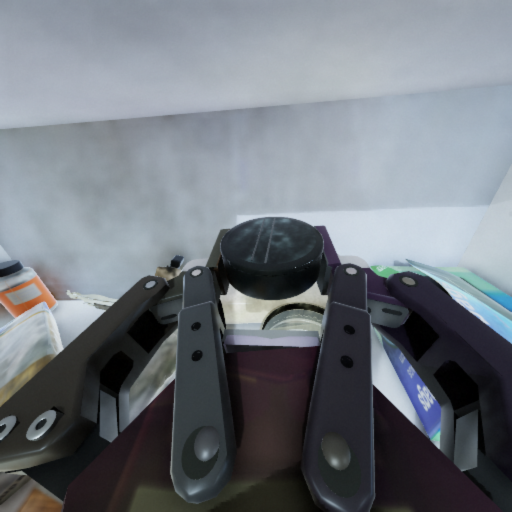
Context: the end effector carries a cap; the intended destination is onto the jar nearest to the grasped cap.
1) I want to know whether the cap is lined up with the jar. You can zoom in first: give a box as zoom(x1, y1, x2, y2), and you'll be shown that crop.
zoom(140, 170, 410, 440)
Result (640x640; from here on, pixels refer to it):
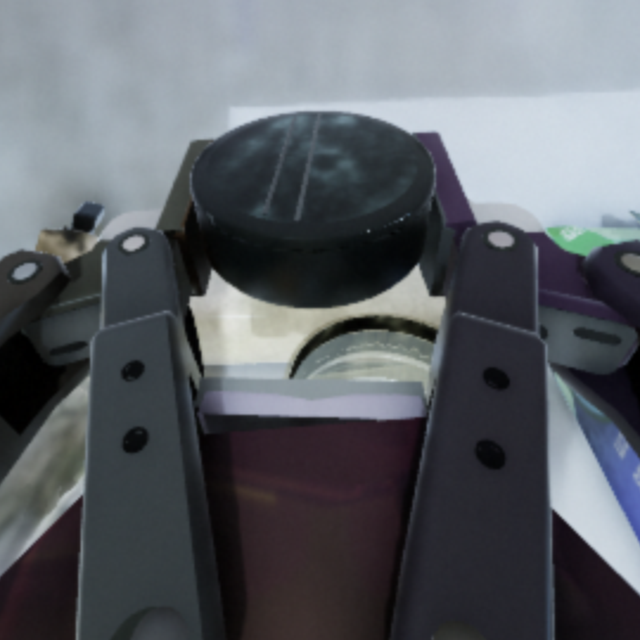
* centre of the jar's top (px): (392, 388)
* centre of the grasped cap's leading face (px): (312, 225)
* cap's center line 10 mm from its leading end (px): (310, 193)
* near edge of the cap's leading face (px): (300, 310)
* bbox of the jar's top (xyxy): [281, 311, 516, 507]
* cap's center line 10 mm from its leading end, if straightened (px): (311, 190)
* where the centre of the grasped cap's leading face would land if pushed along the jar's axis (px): (313, 302)

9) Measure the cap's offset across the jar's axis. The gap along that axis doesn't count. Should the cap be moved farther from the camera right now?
No

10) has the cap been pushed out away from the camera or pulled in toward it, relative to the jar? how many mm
pushed out away from the camera, 26.4 mm

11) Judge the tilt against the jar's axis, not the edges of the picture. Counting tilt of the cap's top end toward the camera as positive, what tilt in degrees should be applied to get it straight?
-8°
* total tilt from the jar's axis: 8 degrees
